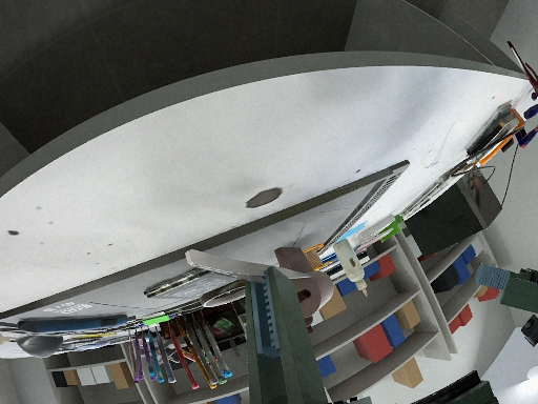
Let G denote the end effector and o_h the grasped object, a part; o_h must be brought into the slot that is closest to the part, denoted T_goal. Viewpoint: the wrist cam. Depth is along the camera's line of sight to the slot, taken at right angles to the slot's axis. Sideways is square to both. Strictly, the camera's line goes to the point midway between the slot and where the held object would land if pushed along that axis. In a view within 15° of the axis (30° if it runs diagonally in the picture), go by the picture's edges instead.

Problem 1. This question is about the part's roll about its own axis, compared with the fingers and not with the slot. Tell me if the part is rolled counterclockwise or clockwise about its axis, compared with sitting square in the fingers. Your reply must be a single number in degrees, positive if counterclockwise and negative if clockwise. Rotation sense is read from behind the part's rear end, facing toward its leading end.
5

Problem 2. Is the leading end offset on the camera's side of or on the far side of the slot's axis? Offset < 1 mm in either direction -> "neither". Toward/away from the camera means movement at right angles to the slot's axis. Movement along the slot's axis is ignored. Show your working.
Leading end at (303, 281), slot at (299, 297)
Gap along the axis ≈ 4.3 mm
Pushed straight in, it lands at (304, 281)
Its miss has a component of 11.7 px towards the camera
Scale that way ≈ 1.05 px/mm
Offset = 11.7 / 1.05 = 11.1 mm
Answer: camera's side

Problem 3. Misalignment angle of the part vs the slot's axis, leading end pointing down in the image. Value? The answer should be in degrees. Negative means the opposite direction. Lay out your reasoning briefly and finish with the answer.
Leading end at (303, 281)
50 mm back along its center line: (279, 277)
If it were straight, that would be at (279, 290)
The difference has a component of 12.1 px up in the image
At about 1.45 px/mm, that's 12.1 / 1.45 = 8.3 mm
Its rear end leans asin(8.3 / 50) = 10° that way, so its leading end points down in the image
Answer: 10
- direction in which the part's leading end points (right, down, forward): [0.45, 0.36, 0.81]
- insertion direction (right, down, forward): [0.46, 0.18, 0.87]
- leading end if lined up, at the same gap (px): (298, 298)
